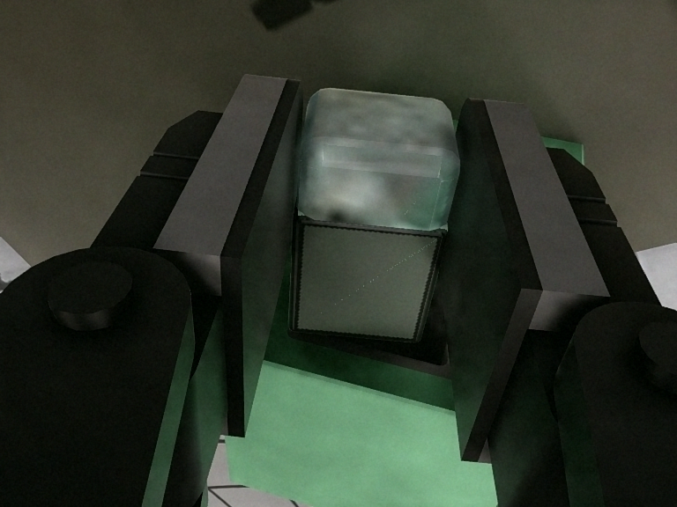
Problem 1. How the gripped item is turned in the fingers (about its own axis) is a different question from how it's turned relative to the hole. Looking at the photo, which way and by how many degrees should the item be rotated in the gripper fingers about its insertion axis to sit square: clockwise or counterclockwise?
clockwise, 2°
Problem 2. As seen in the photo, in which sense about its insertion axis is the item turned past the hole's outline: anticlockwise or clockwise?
anticlockwise
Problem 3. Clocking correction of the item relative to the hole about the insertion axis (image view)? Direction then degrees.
CW 13 deg
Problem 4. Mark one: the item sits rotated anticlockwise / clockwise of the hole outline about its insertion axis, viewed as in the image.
anticlockwise
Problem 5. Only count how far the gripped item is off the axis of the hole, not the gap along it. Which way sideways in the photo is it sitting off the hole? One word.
left
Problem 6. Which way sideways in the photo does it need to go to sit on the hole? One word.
right
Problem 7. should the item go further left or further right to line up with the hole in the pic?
further right
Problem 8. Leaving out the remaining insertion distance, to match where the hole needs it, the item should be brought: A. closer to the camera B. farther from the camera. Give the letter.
B
